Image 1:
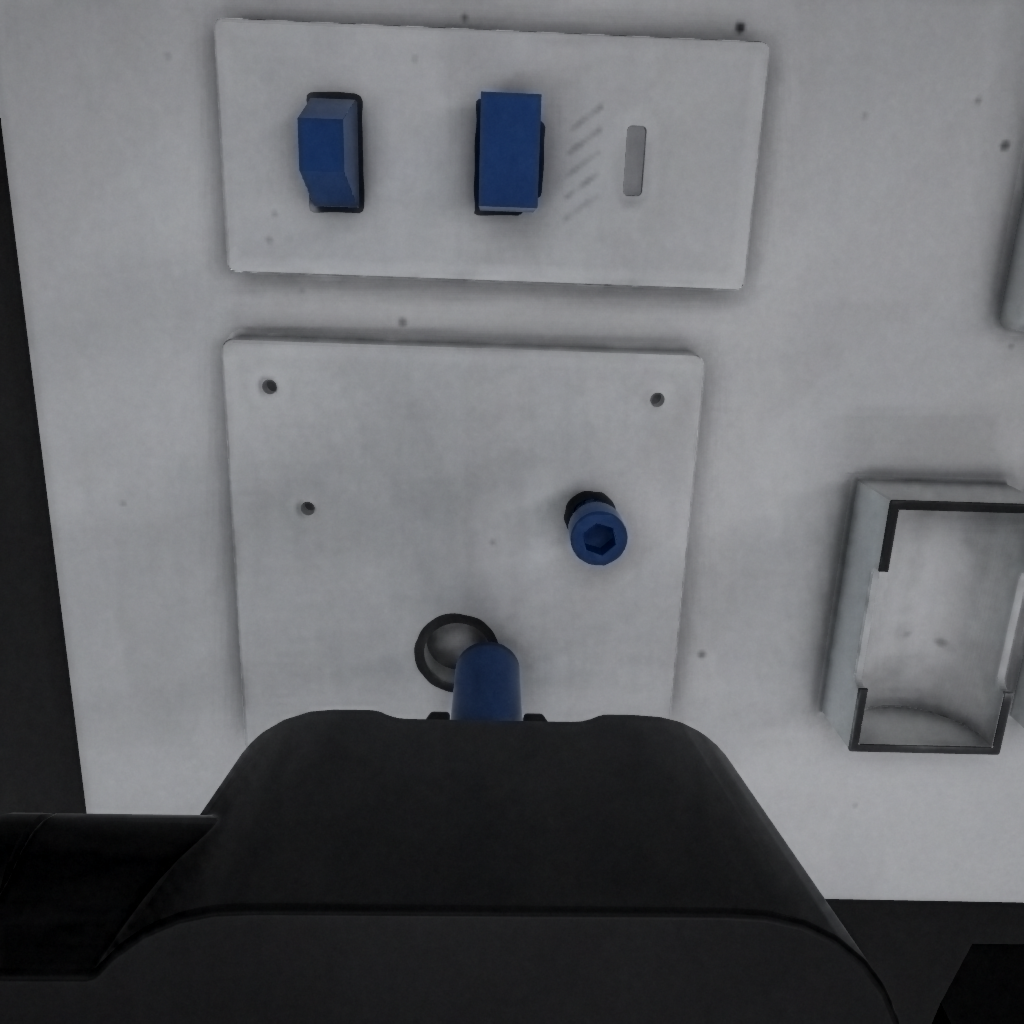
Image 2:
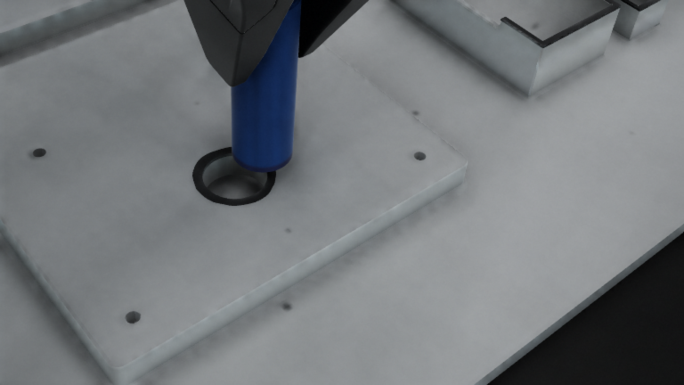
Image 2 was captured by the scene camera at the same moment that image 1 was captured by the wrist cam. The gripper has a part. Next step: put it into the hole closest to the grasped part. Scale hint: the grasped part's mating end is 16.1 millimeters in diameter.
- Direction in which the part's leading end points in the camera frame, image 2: [-0.08, 0.68, 0.72]
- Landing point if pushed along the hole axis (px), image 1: (487, 660)
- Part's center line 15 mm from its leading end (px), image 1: (486, 700)
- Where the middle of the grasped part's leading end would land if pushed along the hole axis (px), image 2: (262, 166)
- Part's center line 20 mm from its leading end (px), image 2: (263, 94)
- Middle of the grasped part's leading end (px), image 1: (487, 669)
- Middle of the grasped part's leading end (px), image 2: (262, 152)
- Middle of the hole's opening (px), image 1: (457, 653)
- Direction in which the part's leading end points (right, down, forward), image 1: [-0.02, -0.30, 0.95]
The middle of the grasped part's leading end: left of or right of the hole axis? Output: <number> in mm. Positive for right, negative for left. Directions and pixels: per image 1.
8
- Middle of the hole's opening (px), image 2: (235, 175)
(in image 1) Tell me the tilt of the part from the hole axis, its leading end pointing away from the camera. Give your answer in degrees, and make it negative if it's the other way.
-1
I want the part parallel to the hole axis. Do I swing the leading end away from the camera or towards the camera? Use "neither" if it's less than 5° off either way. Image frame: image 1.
neither
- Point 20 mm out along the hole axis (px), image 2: (233, 118)
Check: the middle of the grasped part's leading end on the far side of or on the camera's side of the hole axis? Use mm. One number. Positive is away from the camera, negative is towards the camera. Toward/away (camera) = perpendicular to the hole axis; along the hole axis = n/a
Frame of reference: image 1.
1
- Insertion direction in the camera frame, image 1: [-0.02, -0.29, 0.96]
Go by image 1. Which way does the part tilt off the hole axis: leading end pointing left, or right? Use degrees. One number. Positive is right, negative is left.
0
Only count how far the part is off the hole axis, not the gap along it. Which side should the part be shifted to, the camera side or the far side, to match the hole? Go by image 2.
The camera side, 3 mm.
